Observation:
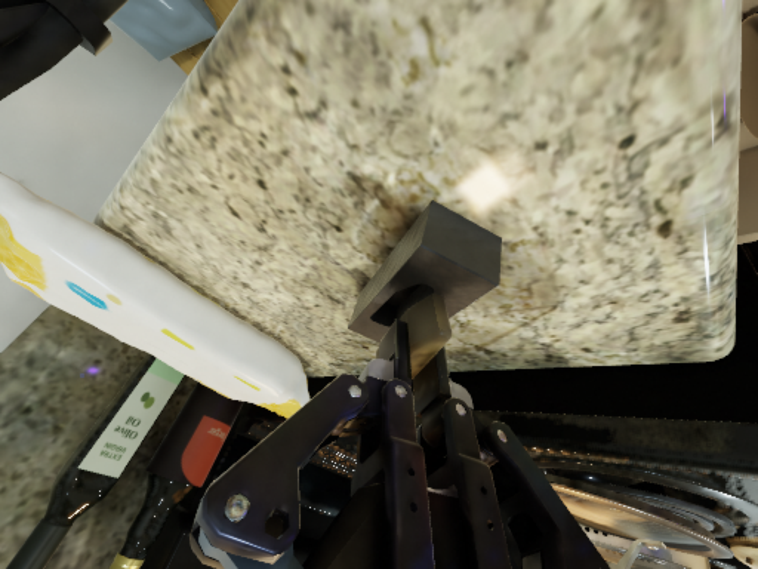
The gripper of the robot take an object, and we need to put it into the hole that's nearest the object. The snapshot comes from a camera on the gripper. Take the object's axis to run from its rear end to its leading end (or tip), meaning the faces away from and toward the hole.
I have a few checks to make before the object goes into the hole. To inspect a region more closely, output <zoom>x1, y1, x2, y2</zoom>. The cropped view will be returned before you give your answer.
<zoom>370, 260, 520, 410</zoom>
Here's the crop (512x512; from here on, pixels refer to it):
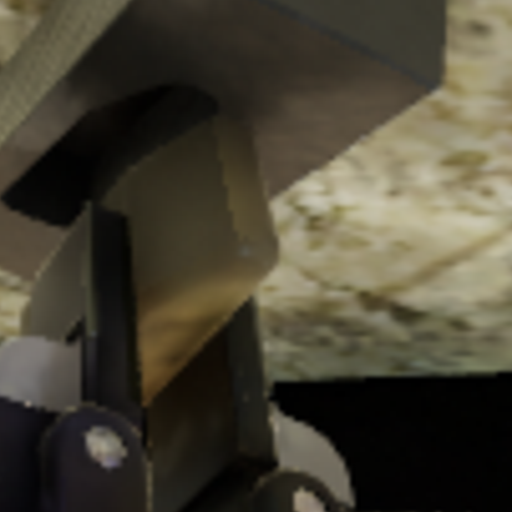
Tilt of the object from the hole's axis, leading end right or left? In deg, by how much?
Left, 12 degrees
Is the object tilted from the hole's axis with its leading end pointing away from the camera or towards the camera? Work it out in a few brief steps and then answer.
If it were straight, the object would be seen about 61° from end-on
It's seen about 45° from end-on
Its rear end leans 61 - 45 = 16° towards the camera, so its leading end points away from the camera
=> Away
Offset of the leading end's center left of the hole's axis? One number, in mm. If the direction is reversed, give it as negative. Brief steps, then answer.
Leading end at (127, 223), hole at (98, 158)
Gap along the axis ≈ 11.1 mm
Pushed straight in, it lands at (140, 166)
Its miss has a component of 43.1 px right
Scale that way ≈ 6.07 px/mm
Offset = 43.1 / 6.07 = 7.1 mm
=> -7.1
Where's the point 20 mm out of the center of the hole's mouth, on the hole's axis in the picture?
(70, 262)
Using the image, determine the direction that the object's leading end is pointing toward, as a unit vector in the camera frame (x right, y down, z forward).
[0.02, -0.61, 0.79]
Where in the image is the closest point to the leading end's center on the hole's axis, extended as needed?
(83, 214)
